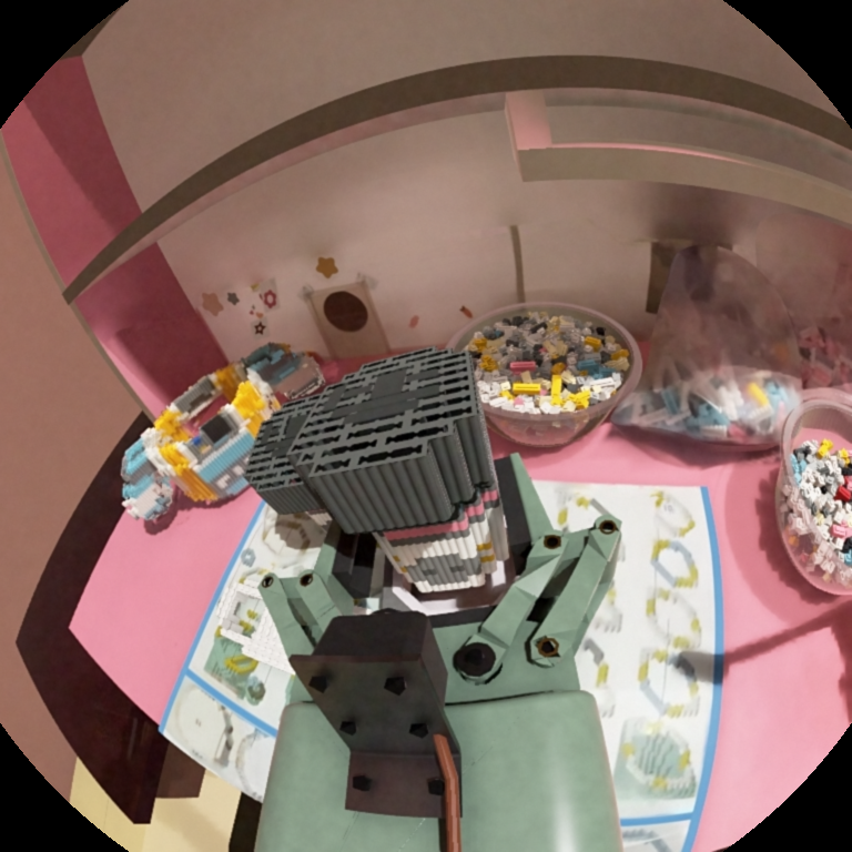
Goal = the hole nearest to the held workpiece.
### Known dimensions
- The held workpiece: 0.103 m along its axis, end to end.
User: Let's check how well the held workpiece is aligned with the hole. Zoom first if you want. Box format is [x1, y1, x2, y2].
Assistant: [300, 340, 630, 670]
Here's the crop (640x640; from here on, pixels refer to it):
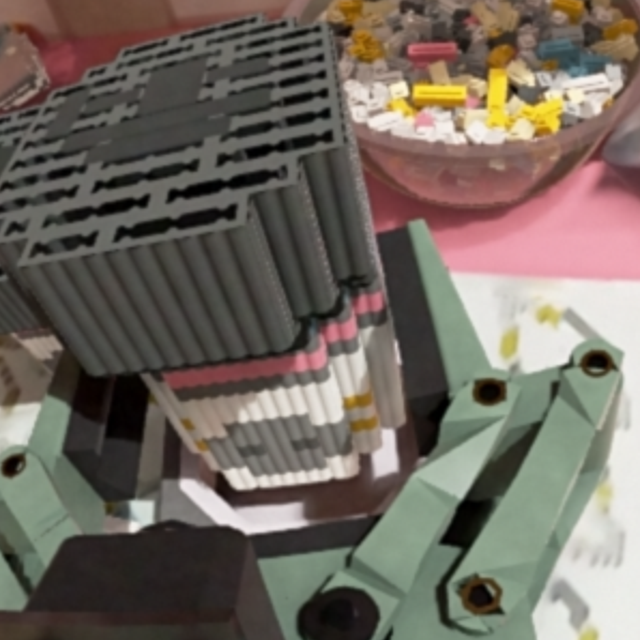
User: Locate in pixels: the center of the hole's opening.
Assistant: (306, 426)
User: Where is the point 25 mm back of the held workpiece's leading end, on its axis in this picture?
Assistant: (275, 351)
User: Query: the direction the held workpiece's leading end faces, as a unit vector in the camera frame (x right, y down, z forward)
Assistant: [0.28, 0.81, 0.52]
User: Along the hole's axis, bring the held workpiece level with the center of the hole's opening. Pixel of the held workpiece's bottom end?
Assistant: (304, 423)
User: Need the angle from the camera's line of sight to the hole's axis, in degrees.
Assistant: 24
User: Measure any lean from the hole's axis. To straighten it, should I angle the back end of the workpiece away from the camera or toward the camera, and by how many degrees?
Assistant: Toward the camera, 12 degrees
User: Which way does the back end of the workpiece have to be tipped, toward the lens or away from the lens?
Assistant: Toward the lens
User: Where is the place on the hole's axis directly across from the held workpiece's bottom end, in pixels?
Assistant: (299, 409)
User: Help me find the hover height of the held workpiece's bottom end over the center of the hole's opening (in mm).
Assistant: 12
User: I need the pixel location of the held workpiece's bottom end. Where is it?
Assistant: (297, 407)
